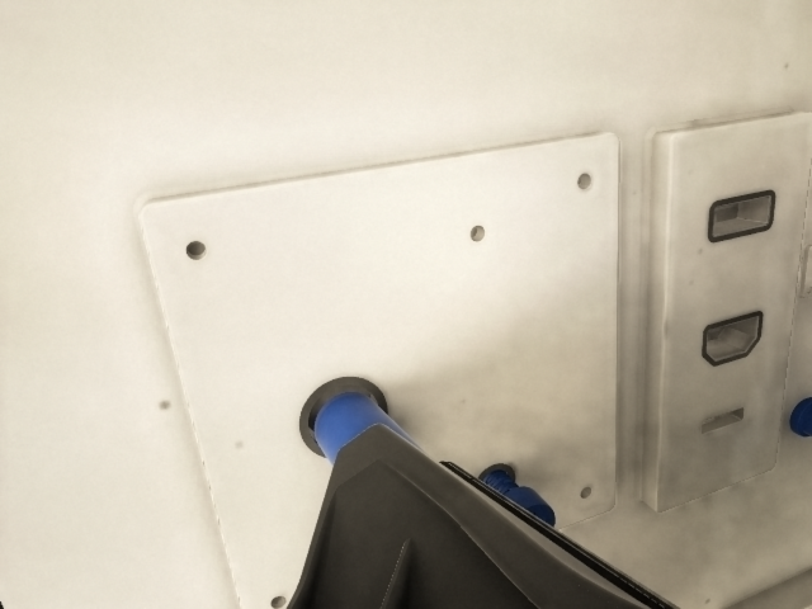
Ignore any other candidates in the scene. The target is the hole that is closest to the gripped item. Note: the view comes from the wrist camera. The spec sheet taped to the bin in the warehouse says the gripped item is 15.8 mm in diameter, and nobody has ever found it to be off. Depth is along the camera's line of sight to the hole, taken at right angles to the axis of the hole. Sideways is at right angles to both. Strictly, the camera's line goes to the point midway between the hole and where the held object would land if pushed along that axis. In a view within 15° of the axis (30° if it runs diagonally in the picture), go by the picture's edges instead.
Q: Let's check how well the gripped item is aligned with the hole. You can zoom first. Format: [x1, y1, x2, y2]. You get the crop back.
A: [250, 370, 400, 520]
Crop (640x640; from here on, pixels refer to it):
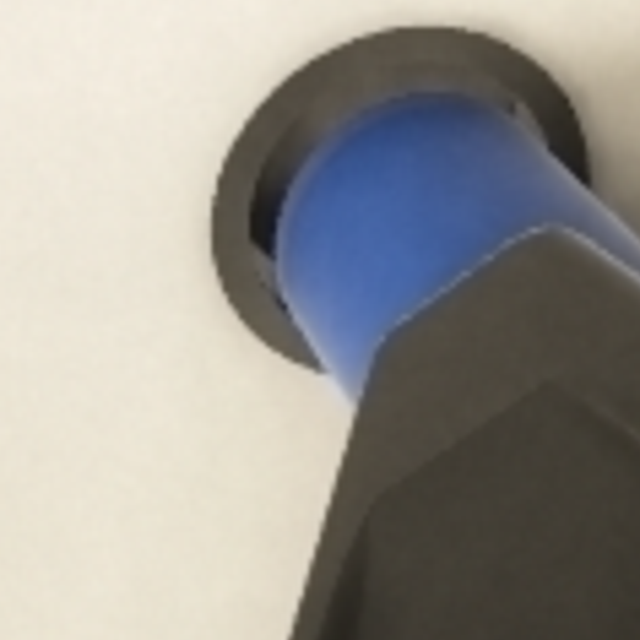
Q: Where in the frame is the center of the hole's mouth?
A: (404, 206)
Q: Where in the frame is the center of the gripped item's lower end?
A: (415, 229)
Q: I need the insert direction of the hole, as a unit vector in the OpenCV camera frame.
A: [-0.34, -0.28, 0.90]
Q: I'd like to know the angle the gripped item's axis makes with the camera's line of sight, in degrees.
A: 29°
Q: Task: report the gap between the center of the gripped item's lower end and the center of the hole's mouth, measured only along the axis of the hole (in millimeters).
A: 2.3 mm
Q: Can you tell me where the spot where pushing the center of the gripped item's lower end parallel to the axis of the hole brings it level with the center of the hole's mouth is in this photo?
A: (405, 209)
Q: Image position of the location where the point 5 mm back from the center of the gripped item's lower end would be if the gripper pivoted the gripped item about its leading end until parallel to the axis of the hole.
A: (439, 273)
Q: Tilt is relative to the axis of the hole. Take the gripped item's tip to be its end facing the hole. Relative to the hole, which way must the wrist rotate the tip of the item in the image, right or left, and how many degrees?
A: Right, 5 degrees
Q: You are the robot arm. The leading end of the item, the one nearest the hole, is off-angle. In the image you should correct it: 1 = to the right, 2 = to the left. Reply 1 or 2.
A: 1
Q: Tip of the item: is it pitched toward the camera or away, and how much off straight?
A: Away, 3°
